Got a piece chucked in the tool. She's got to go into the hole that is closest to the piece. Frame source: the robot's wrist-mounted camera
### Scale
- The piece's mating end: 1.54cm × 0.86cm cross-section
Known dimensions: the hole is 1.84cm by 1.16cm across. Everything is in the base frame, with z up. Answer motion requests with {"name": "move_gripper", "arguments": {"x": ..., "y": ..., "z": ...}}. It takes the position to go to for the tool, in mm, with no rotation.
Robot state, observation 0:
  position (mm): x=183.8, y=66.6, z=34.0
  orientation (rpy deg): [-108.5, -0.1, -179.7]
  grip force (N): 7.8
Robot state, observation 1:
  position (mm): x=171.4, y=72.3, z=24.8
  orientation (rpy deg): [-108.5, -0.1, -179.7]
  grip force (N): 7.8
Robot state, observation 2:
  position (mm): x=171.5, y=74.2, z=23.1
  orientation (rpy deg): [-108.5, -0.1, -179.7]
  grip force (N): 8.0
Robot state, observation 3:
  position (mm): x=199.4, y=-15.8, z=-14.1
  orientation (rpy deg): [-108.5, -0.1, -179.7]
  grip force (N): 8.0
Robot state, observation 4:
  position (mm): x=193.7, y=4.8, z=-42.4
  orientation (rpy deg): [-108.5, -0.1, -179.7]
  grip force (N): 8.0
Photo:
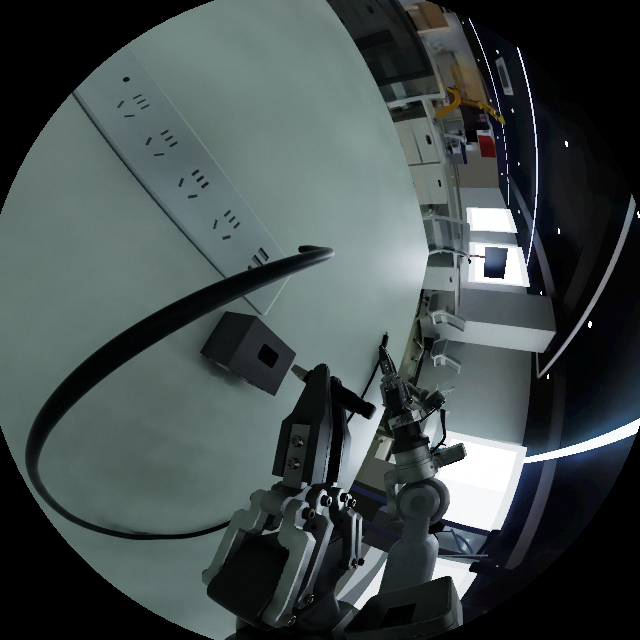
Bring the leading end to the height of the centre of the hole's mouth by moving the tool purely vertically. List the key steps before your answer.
Now at x=193.7, y=4.8, z=-42.4
Move by x=0.0, y=0.0, z=-31.0
x: 193.7 + 0.0 = 193.7
y: 4.8 + 0.0 = 4.8
z: -42.4 - 31.0 = -73.4
Final answer: {"name": "move_gripper", "arguments": {"x": 193.7, "y": 4.8, "z": -73.4}}
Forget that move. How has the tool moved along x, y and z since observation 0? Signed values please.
x=9.9, y=-61.8, z=-76.4
